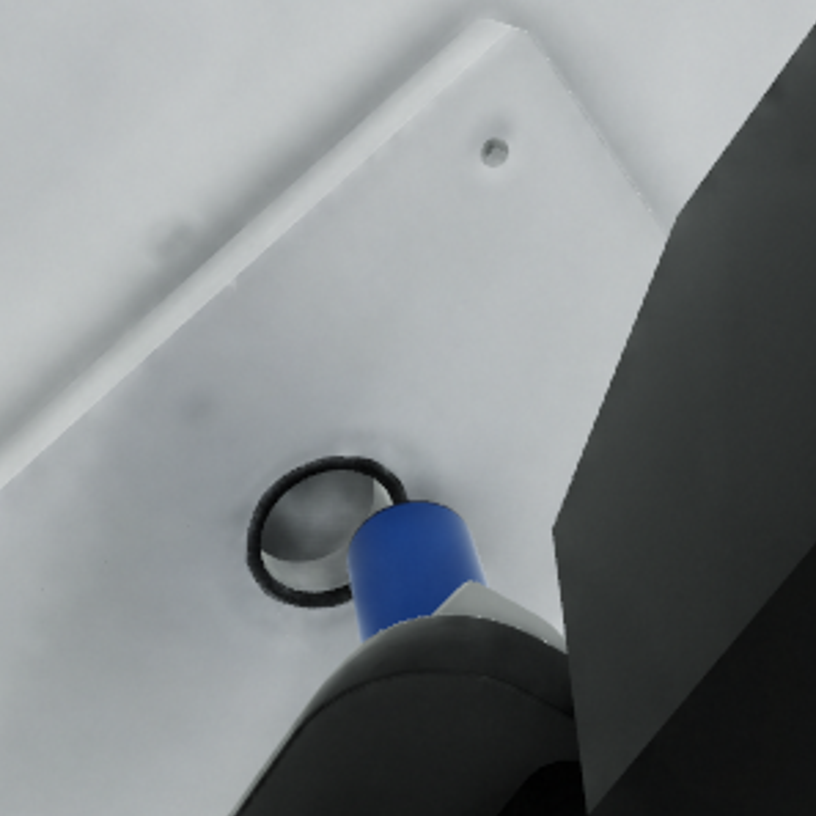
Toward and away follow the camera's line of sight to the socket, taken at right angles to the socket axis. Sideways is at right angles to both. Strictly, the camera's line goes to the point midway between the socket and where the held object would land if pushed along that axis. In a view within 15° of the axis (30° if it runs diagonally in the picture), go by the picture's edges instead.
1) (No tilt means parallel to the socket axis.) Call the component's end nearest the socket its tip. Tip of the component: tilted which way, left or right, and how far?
13° to the right
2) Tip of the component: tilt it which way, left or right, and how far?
13° to the left
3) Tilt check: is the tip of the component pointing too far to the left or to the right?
right
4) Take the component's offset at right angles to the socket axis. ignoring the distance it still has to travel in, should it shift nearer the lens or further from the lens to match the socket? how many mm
nearer the lens, 7.2 mm
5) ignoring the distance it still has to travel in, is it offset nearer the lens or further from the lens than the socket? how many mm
further from the lens, 7.2 mm
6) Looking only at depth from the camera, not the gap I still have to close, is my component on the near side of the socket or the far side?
It's on the far side.
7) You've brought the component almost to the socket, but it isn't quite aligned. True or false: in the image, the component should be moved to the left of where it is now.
True
